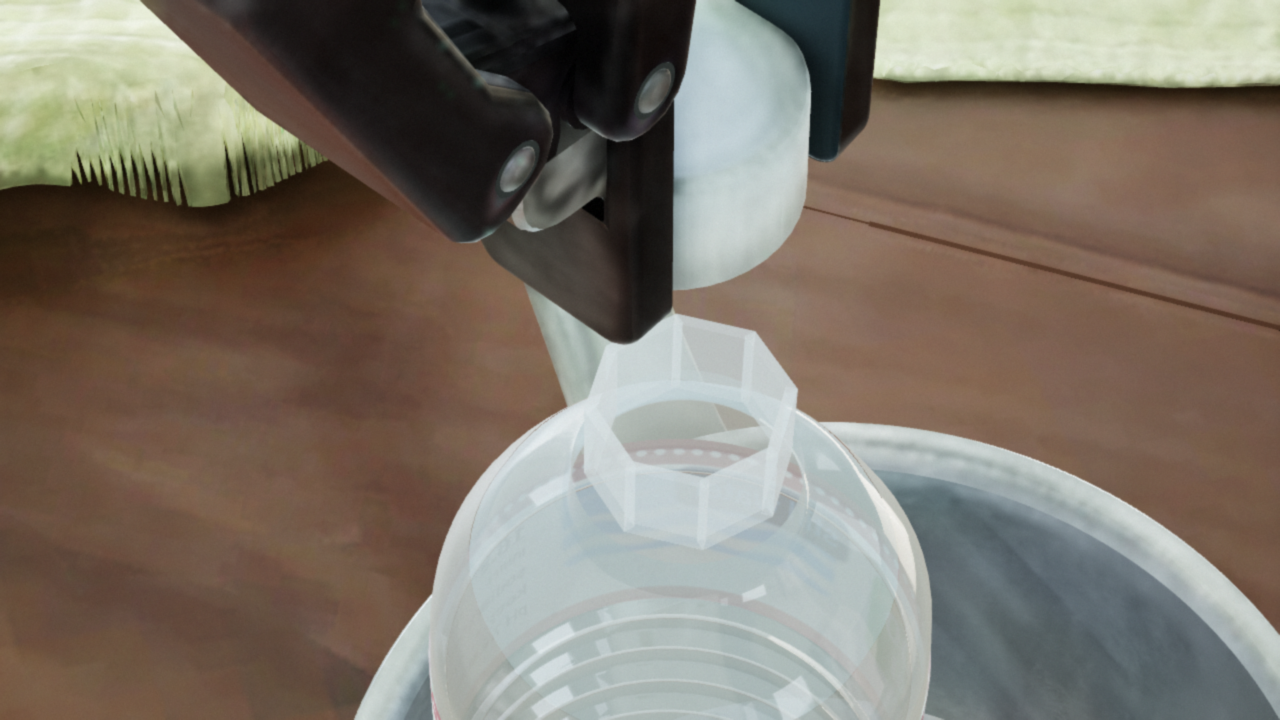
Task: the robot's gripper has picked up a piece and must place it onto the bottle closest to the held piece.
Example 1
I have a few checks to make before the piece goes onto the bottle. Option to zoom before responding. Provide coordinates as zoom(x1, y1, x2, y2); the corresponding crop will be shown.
zoom(340, 0, 1050, 710)
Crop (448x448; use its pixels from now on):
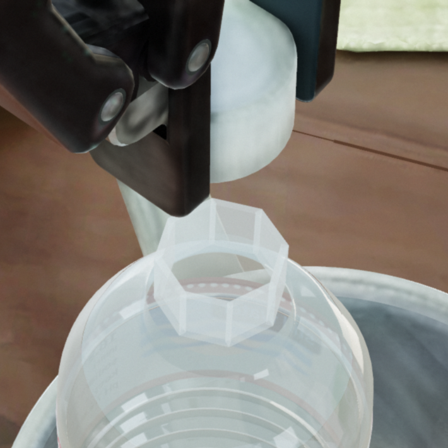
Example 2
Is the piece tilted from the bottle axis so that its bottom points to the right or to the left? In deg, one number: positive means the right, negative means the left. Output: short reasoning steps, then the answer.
Bottom at [206, 114]
10 mm back along its center line: [207, 76]
If it were straight, that would be at [207, 76]
The difference has a component of 0.2 px to the left
At about 6.03 px/mm, that's 0.2 / 6.03 = 0.0 mm
Its back end leans asin(0.0 / 10) = 0° that way
Final answer: 0
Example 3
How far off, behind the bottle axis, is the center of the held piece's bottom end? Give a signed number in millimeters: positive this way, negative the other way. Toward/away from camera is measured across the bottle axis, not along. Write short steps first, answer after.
Bottom at [206, 114], bottle at [221, 251]
Gap along the axis ≈ 33.5 mm
Pushed straight on, it lands at [202, 230]
Its miss has a component of 21.0 px away from the viewer
Scale that way ≈ 4.44 px/mm
Offset = 21.0 / 4.44 = 4.7 mm
Final answer: 4.7
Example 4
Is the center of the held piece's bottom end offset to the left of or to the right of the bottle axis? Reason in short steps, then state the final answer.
Bottom at [206, 114], bottle at [221, 251]
Gap along the axis ≈ 33.5 mm
Pushed straight on, it lands at [202, 230]
Its miss has a component of 19.5 px to the left
Scale that way ≈ 5.47 px/mm
Offset = 19.5 / 5.47 = 3.6 mm
Final answer: left
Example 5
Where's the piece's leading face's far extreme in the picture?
[209, 48]
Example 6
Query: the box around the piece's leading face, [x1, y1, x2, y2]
[118, 48, 293, 184]
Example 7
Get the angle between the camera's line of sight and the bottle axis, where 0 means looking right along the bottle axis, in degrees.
35°
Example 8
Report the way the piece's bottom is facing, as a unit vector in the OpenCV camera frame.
[-0.01, 0.59, 0.81]
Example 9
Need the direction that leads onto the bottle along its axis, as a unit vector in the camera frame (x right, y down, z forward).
[-0.01, 0.59, 0.81]
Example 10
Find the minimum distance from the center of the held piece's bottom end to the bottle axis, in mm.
5.9 mm
